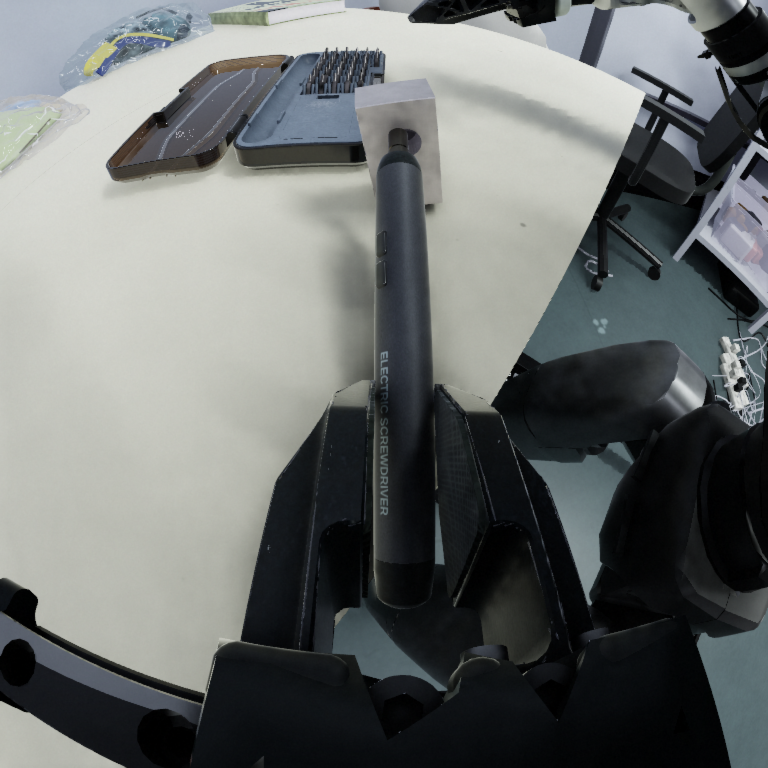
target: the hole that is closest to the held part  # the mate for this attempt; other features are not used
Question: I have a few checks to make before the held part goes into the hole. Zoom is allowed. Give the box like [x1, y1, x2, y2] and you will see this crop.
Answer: [340, 80, 440, 180]
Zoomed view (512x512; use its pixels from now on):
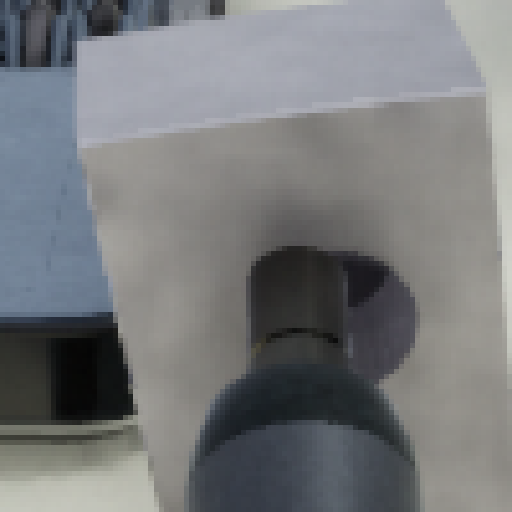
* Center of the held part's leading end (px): [296, 278]
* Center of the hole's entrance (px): [331, 324]
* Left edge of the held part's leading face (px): [246, 285]
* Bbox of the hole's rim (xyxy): [245, 250, 418, 396]
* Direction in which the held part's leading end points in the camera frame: [0.00, -0.98, 0.21]
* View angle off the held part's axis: 40°
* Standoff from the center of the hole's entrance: 2 mm
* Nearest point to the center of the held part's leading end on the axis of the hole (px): [334, 335]
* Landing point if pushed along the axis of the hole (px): [294, 268]
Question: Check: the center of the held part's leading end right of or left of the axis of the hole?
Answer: Left
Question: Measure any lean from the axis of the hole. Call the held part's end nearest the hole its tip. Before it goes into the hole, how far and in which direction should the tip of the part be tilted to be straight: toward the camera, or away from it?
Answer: 13° away from the camera
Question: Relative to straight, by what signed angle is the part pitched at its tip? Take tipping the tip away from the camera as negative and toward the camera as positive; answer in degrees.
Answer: +13°
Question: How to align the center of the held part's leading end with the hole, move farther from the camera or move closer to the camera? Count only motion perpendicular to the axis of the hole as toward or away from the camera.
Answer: Farther
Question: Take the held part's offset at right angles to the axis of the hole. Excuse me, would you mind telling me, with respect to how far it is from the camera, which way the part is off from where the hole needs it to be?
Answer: Too near the camera
